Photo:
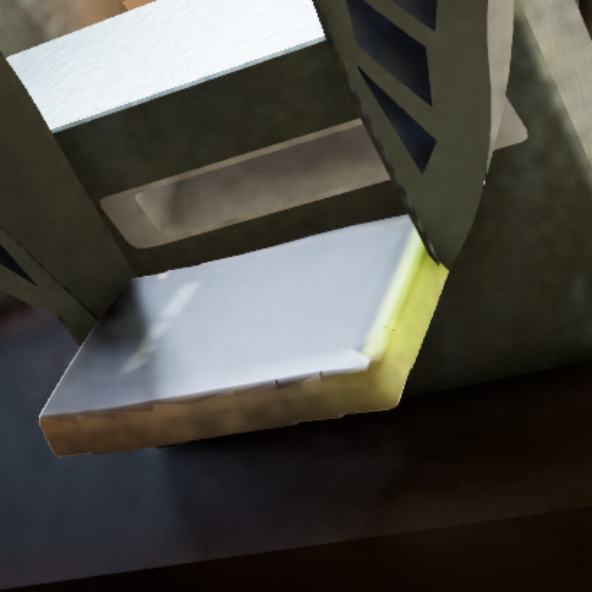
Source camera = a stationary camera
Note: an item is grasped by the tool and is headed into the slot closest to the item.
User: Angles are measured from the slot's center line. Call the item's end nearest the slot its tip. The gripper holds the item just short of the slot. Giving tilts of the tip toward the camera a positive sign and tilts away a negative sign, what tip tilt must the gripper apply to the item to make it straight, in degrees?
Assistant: +5°
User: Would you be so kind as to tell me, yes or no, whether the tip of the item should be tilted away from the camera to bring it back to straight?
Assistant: No
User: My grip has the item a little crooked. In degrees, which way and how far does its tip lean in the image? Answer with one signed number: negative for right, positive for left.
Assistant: -5°
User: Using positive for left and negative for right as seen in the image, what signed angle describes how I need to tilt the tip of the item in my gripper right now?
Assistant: 5°
